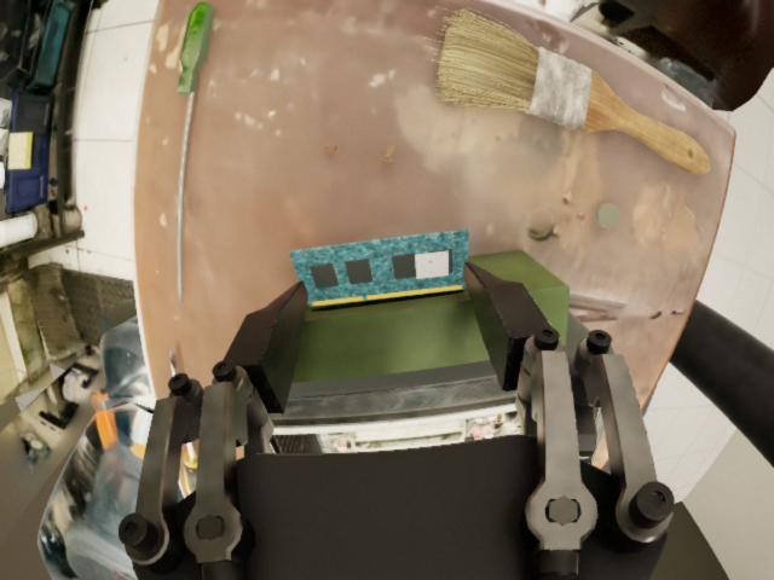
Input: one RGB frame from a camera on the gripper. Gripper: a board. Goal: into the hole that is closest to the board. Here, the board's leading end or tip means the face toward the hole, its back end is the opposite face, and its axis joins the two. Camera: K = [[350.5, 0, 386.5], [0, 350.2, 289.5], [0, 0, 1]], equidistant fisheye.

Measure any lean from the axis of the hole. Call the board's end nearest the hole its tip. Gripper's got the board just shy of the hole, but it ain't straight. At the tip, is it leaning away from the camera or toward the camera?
Away

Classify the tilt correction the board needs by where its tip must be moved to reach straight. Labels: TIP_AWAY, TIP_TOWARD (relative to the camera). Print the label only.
TIP_TOWARD

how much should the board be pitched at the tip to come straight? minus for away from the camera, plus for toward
+23°

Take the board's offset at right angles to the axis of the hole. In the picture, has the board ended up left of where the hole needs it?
Yes
